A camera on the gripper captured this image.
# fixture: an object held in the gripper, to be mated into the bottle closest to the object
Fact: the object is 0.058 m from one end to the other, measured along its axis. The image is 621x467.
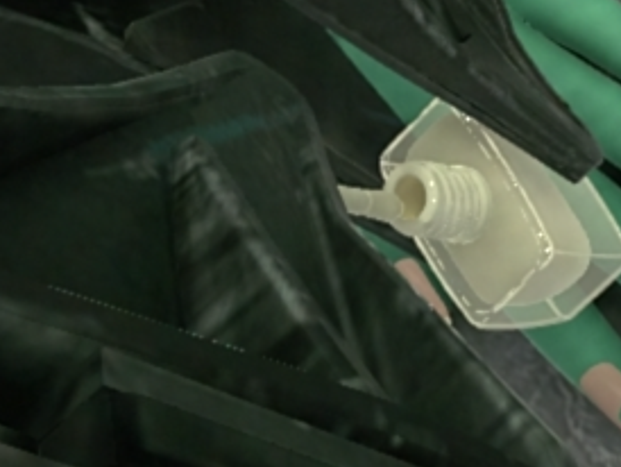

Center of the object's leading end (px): (399, 208)
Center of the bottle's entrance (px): (408, 196)
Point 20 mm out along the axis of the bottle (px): (327, 181)
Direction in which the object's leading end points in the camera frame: [0.57, 0.23, 0.79]
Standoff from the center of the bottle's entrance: 1.4 mm
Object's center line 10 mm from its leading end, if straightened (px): (359, 201)
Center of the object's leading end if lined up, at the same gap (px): (403, 195)
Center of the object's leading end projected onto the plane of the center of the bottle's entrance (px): (404, 209)
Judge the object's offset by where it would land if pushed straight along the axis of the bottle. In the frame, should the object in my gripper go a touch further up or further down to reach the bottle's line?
up
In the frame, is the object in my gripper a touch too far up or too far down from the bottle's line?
down
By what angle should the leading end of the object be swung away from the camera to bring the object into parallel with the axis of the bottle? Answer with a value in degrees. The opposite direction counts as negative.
-1
